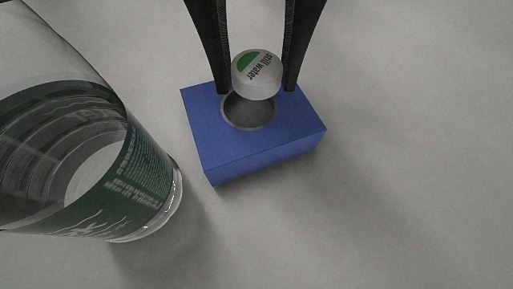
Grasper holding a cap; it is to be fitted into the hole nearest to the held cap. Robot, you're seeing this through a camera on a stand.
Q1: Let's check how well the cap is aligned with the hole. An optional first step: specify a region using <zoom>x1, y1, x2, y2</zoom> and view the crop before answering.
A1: <zoom>210, 40, 330, 160</zoom>
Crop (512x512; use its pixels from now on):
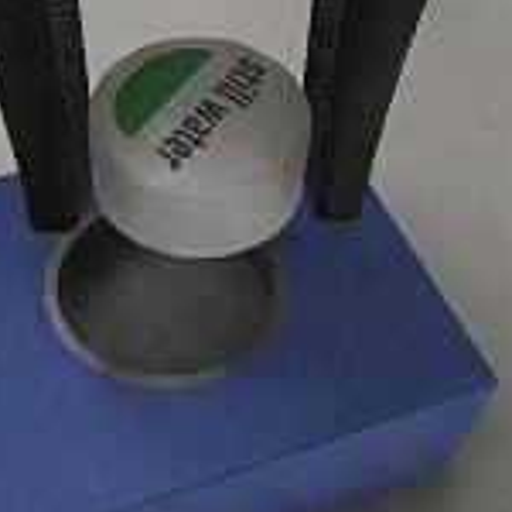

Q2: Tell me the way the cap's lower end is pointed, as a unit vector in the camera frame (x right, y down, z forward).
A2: [-0.03, 0.47, 0.88]

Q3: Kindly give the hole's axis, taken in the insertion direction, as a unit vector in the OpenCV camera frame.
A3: [-0.03, 0.47, 0.88]

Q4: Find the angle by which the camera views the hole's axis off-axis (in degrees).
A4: 39 degrees

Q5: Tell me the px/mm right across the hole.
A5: 5.9

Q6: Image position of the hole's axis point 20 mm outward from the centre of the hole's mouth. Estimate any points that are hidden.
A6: (166, 195)

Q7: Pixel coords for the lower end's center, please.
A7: (197, 175)

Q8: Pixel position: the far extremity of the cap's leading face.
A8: (198, 101)

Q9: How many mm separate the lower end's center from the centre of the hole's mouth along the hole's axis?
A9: 21 mm

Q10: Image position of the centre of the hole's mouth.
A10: (166, 282)

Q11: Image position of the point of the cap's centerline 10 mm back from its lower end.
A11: (199, 120)

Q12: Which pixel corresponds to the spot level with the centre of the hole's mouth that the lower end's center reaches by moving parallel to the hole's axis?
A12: (194, 267)

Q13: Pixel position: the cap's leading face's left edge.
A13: (92, 172)

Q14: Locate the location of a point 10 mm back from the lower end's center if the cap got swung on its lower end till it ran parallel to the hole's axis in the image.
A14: (200, 120)

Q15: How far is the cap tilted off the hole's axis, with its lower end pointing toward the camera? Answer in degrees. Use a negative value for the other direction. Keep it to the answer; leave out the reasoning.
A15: 0

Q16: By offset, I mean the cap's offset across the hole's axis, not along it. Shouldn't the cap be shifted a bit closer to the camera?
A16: Yes

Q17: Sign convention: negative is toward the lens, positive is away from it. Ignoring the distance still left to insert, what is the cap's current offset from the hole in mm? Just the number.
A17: 3

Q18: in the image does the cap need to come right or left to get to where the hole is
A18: left

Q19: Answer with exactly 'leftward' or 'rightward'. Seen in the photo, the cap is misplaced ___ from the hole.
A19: rightward
